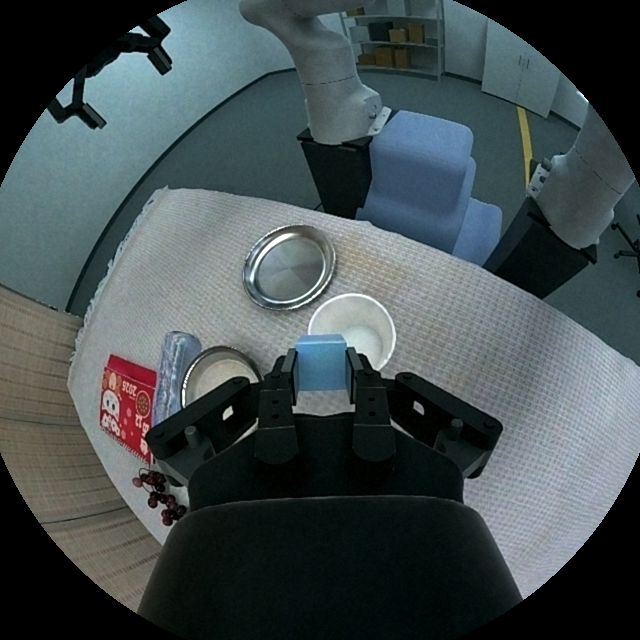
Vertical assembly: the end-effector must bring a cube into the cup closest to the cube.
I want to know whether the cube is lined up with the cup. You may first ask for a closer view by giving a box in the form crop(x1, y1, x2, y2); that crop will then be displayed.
crop(250, 290, 450, 490)
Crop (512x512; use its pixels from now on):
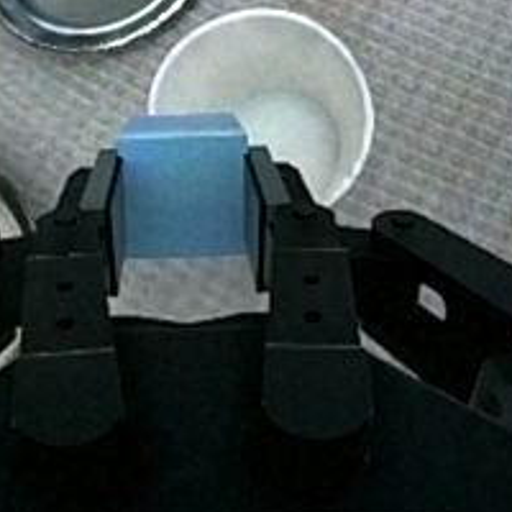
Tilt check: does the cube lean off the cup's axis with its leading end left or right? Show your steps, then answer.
Leading end at [183, 165]
30 mm back along its center line: [184, 190]
If it were straight, that would be at [157, 148]
The difference has a component of 24.3 px right
At about 3.72 px/mm, that's 24.3 / 3.72 = 6.5 mm
Its tail end leans asin(6.5 / 30) = 13° that way, so its leading end points left
So: left
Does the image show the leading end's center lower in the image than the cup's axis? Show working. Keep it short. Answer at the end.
Leading end at [183, 165], cup at [257, 116]
Gap along the axis ≈ 14.1 mm
Pushed straight in, it lands at [192, 171]
Its miss has a component of 52.3 px down in the image
Scale that way ≈ 2.98 px/mm
Offset = 52.3 / 2.98 = 17.6 mm
So: yes
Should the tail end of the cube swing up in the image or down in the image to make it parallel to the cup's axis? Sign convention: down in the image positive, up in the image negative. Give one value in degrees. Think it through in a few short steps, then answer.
Leading end at [183, 165]
30 mm back along its center line: [184, 190]
If it were straight, that would be at [157, 148]
The difference has a component of 41.3 px down in the image
At about 3.78 px/mm, that's 41.3 / 3.78 = 10.9 mm
Its tail end leans asin(10.9 / 30) = 21° that way, so its leading end points up in the image
So: -21
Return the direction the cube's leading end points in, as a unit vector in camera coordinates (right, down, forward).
[0.00, -0.08, 1.00]
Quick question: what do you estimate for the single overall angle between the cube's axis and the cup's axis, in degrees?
25°
